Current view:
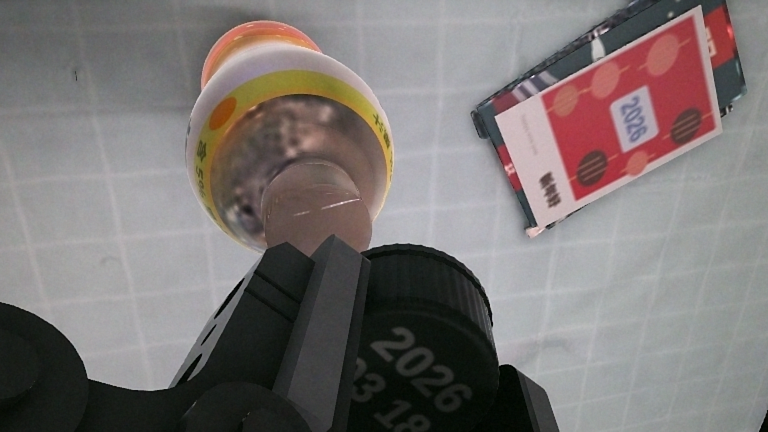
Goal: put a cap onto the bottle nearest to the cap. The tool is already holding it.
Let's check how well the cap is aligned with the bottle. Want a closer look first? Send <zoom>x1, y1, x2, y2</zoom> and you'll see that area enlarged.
<zoom>240, 70, 600, 430</zoom>
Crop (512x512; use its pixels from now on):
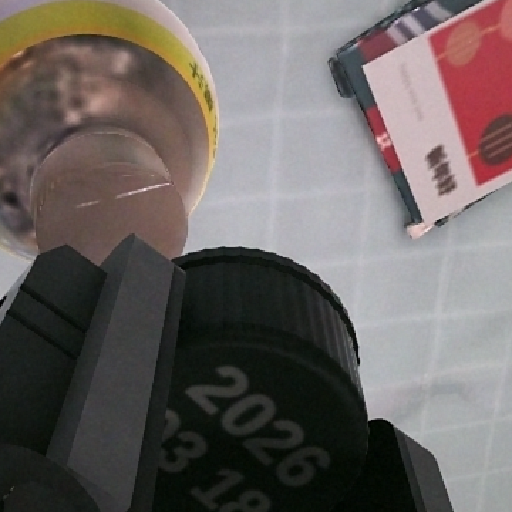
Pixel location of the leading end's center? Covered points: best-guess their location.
x=232, y=355
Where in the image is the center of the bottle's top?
x=114, y=232
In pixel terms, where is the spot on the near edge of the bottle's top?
x=86, y=166
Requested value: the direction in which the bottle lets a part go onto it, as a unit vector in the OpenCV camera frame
[-0.24, -0.40, 0.89]
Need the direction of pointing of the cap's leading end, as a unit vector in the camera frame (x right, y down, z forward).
[0.04, -0.41, 0.91]
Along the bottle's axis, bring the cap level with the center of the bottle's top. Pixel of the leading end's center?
x=169, y=225
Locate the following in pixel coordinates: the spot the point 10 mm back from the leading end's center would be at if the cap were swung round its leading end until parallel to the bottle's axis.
x=256, y=406
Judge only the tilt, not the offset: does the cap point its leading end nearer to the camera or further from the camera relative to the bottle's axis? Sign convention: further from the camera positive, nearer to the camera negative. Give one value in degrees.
5
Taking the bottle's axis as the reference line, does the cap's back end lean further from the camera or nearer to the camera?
nearer
